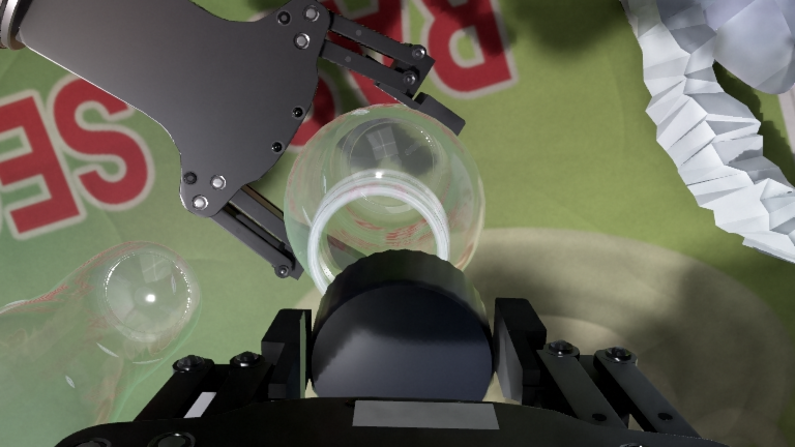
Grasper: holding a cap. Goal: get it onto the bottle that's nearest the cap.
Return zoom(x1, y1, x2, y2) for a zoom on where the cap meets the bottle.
zoom(140, 57, 530, 447)
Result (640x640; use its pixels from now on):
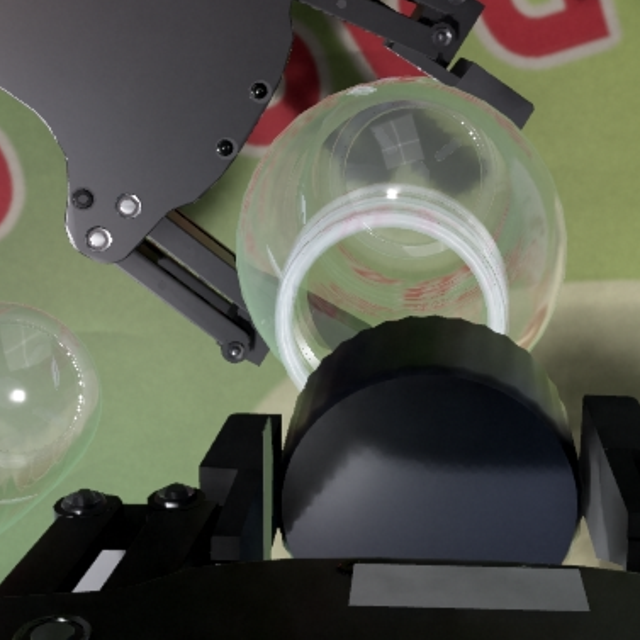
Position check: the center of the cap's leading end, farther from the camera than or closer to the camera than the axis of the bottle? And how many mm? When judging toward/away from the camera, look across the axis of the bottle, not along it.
Farther, 16.6 mm
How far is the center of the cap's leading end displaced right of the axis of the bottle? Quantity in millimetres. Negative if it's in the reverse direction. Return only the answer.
6.1
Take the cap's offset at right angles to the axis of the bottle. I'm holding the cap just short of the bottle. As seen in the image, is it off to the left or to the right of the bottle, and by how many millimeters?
To the right, 6.1 mm
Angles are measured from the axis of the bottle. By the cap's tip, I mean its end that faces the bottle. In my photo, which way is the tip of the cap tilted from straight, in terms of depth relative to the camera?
Toward the camera
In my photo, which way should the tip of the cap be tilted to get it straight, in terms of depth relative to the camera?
Away from the camera
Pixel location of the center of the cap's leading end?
x=429, y=446
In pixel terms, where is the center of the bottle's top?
x=390, y=325
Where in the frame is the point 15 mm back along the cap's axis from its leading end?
x=429, y=499
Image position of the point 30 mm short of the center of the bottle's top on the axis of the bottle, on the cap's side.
x=384, y=383
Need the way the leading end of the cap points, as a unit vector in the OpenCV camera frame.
[0.01, -0.32, 0.95]
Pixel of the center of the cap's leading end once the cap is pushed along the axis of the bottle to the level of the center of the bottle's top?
x=429, y=436
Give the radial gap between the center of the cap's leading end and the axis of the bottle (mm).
17.6 mm
